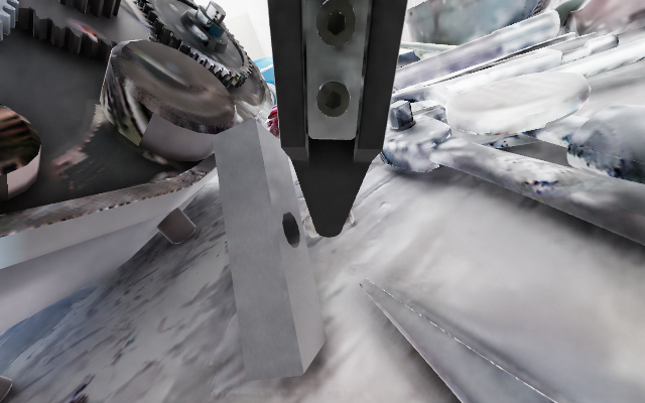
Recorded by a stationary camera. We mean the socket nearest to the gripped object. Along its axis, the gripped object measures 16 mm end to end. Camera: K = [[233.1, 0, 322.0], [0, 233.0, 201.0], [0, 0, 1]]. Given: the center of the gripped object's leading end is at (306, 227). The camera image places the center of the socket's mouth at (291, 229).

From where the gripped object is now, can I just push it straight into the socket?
Yes. It's lined up and straight, so push it straight in.

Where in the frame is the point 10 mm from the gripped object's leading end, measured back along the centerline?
(334, 220)

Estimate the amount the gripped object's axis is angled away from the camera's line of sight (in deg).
69.4

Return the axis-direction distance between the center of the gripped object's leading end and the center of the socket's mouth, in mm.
5.9

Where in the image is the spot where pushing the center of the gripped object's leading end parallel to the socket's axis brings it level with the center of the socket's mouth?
(290, 231)

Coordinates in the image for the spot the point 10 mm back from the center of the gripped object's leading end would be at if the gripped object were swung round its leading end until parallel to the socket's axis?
(334, 219)
